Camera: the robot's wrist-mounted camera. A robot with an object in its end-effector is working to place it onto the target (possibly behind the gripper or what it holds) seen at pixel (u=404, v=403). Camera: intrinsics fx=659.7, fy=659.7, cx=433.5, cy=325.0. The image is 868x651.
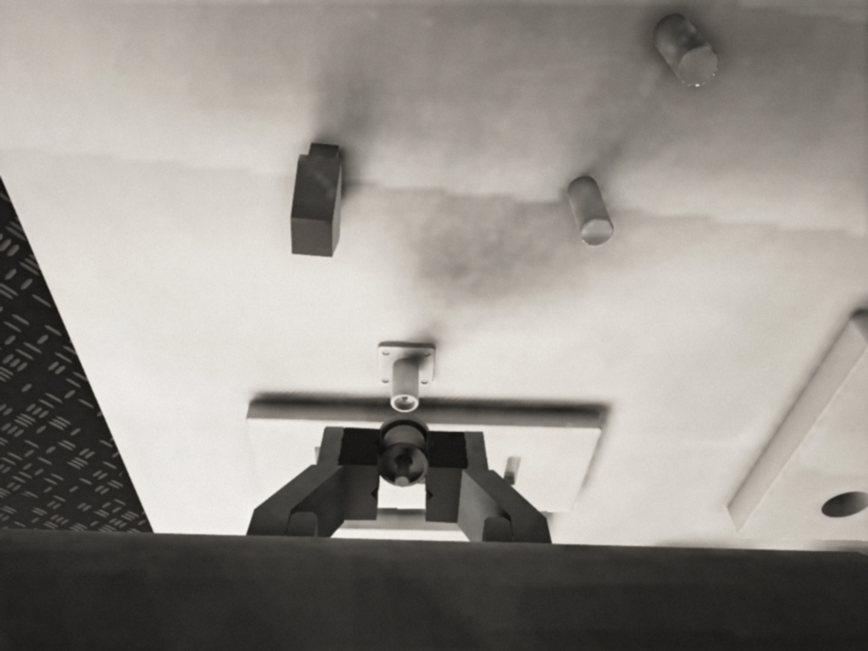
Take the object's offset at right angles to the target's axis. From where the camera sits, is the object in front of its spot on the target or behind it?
in front

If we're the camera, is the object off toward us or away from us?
toward us

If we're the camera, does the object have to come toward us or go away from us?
away from us

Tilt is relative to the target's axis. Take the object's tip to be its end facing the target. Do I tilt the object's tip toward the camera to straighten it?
Yes.

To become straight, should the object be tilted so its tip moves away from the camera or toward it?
It should be tilted so its tip moves toward the camera.

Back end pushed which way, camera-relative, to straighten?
Away from the camera.
